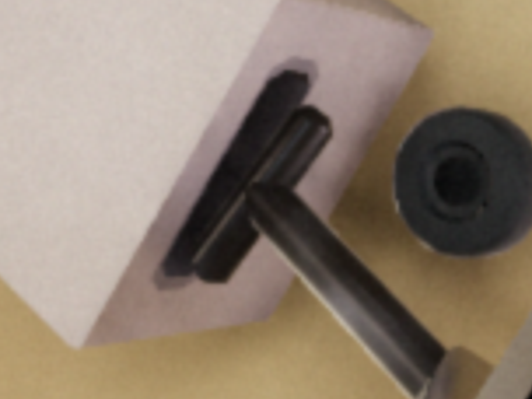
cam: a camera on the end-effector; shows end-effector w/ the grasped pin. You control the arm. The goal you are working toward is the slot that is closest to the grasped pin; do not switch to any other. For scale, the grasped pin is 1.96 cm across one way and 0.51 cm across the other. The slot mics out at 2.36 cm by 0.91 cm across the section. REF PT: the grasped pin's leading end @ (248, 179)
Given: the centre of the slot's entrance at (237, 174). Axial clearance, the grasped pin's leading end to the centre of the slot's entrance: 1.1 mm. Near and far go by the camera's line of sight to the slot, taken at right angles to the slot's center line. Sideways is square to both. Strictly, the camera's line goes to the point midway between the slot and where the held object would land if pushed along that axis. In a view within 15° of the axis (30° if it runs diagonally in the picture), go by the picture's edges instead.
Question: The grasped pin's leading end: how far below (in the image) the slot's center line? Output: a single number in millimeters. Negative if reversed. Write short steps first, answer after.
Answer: Leading end at (248, 179), slot at (237, 174)
Gap along the axis ≈ 1.1 mm
Pushed straight in, it lands at (240, 173)
Its miss has a component of 2.9 px toward the top of the picture
Scale that way ≈ 10.41 px/mm
Offset = 2.9 / 10.41 = 0.3 mm
Answer: -0.3

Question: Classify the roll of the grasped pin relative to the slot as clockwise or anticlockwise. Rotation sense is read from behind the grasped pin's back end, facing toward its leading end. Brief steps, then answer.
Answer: Across its leading end, its midline runs from (189, 261) to (306, 98)
Matched to the slot, that would run from (197, 263) to (299, 95)
So it's rolled about 7° clockwise
Answer: clockwise

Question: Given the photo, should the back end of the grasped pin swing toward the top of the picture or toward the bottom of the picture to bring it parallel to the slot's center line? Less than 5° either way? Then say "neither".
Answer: up

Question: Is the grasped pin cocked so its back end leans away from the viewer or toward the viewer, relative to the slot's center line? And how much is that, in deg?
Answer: toward, 14°

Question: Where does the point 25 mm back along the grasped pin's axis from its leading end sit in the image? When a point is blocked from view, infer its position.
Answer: (406, 349)

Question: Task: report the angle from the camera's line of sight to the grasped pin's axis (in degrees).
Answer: 51°

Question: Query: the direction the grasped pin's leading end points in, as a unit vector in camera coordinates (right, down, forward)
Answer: [-0.55, -0.40, 0.74]

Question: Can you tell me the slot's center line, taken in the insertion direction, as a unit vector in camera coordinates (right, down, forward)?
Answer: [-0.72, -0.45, 0.53]

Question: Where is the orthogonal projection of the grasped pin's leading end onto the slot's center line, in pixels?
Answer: (245, 181)
